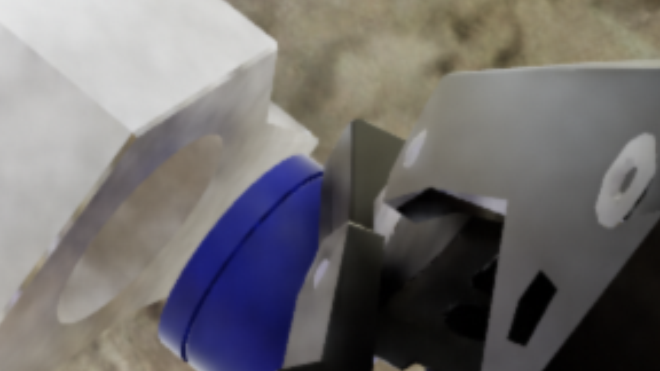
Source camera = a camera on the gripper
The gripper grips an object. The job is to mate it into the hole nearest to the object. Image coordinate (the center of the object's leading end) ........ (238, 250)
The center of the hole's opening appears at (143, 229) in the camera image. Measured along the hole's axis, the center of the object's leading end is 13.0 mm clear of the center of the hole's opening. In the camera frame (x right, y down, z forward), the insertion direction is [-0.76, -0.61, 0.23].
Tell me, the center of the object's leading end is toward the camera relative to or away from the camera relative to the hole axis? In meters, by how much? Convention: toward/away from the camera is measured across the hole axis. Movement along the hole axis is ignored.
Toward, 0.0042 m
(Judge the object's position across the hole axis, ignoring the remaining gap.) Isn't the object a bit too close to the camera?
Yes
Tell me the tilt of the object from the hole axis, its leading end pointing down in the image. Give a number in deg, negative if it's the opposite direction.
+1.5
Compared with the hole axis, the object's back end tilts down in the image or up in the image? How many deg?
Up, 1.5°
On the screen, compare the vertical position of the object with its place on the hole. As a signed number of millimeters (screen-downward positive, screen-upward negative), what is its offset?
-6.2 mm
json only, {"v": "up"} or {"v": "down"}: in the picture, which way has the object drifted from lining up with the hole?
{"v": "up"}
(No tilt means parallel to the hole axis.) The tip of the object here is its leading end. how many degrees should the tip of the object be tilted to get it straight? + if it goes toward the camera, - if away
+4.9°
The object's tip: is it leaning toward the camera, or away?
away
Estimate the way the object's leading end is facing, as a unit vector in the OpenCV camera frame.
[-0.77, -0.56, 0.30]
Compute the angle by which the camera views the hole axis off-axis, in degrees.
75.6°
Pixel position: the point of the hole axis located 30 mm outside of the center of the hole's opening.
(308, 370)
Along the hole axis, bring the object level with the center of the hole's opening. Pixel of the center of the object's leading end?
(166, 190)
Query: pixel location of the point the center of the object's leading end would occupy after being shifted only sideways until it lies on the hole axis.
(213, 289)
